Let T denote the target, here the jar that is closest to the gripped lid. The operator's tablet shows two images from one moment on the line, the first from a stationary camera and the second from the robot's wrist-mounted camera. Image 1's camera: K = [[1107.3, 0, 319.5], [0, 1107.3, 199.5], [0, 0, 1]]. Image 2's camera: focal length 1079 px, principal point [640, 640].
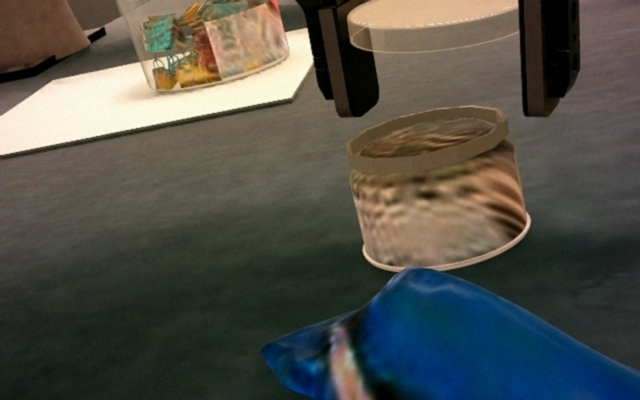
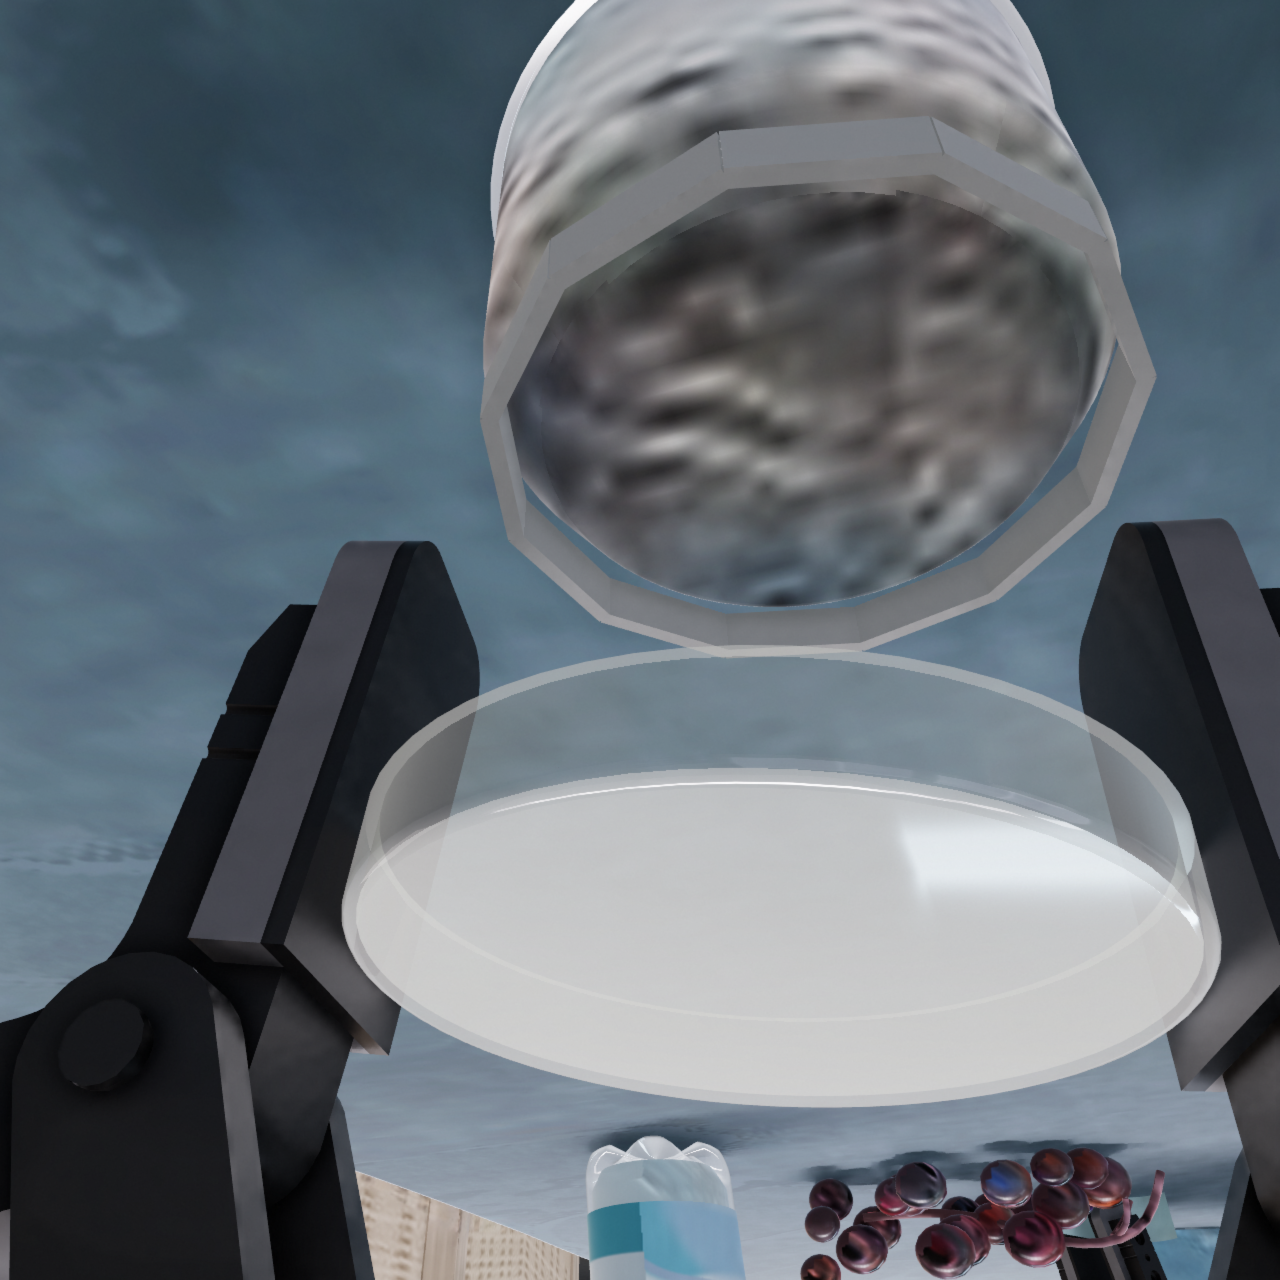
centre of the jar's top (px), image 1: [424, 131]
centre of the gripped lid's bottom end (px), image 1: [441, 27]
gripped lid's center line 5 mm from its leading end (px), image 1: [439, 12]
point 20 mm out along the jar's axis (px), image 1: [412, 70]
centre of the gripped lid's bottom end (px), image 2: [761, 886]
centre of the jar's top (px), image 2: [808, 464]
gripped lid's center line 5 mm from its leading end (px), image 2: [760, 951]
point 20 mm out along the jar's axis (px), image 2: [841, 664]
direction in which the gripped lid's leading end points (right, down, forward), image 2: [0.08, -0.79, 0.61]
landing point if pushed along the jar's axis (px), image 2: [733, 586]
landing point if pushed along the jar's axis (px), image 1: [458, 115]
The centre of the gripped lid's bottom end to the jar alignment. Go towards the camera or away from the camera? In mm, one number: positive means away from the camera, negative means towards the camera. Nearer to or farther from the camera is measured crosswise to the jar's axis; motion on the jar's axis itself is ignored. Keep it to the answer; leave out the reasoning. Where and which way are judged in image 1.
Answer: -10.6
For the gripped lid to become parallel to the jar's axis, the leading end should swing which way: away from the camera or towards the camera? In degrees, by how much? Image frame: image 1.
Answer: towards, 3°
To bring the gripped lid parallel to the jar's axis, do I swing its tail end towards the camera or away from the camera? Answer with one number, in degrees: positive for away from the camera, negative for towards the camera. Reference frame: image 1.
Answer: 3
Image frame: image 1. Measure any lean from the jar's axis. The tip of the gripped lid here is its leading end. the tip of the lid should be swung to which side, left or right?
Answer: right
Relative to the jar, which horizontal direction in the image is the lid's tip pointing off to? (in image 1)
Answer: Left
